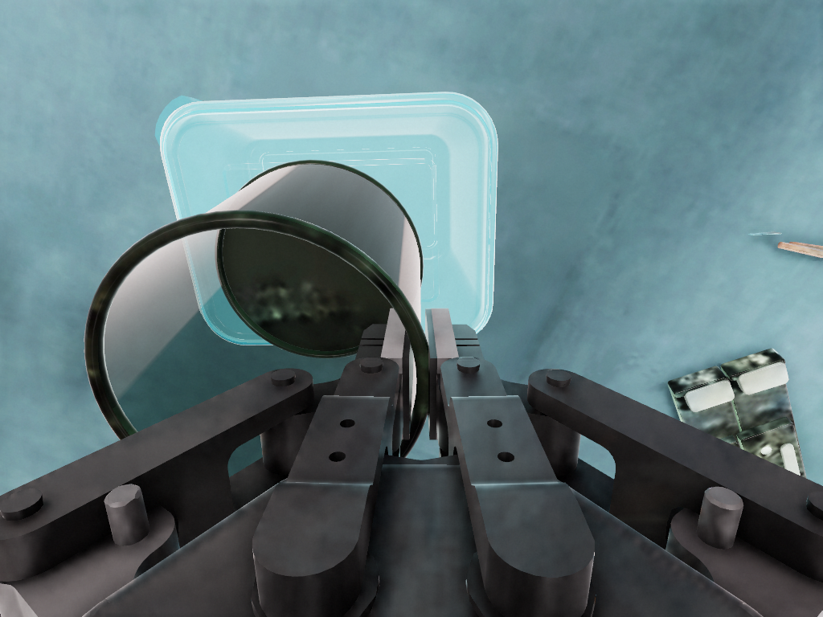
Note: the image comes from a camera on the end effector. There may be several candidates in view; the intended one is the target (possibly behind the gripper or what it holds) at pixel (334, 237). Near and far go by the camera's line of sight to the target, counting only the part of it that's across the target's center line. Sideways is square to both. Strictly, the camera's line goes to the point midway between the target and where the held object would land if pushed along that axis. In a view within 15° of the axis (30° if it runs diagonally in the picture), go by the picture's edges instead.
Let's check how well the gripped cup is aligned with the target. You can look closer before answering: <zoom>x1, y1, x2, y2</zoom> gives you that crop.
<zoom>120, 60, 510, 450</zoom>
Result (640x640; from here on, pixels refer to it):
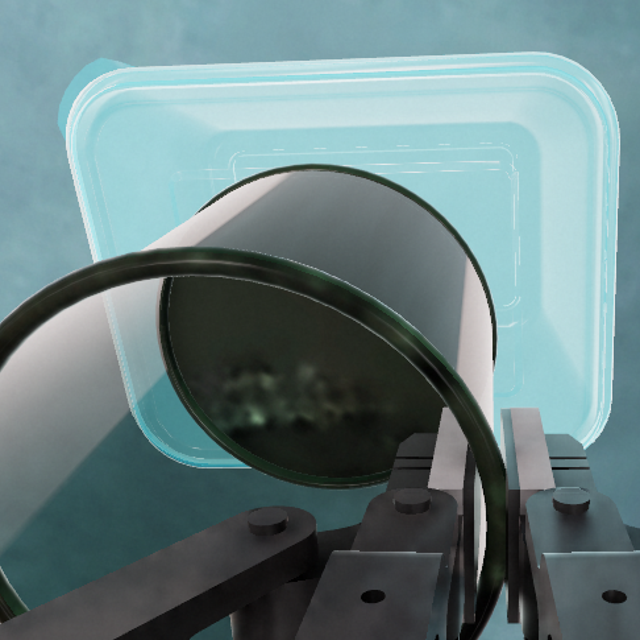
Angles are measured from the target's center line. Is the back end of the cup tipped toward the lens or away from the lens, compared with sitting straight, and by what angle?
Toward the lens, 4°
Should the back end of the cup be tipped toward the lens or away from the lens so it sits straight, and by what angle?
Away from the lens, 4°
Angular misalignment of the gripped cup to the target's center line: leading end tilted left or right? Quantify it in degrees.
0°
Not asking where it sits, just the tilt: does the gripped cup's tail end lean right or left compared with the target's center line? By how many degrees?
0°
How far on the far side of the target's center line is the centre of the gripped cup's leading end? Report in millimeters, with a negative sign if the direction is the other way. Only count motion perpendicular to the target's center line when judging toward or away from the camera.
+5
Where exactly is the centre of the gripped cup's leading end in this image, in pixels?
(328, 335)
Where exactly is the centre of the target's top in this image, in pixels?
(351, 291)
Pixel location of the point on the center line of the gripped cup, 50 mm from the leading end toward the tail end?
(285, 417)
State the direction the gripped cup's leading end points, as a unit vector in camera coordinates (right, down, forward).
[0.02, -0.40, 0.92]
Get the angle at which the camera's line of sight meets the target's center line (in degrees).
23°
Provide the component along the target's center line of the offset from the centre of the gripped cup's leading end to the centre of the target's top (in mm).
22 mm
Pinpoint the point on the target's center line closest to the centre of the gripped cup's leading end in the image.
(336, 321)
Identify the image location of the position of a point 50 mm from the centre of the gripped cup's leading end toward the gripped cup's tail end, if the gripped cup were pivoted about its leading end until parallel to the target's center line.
(278, 430)
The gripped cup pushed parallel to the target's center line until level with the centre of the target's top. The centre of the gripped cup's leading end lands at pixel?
(345, 304)
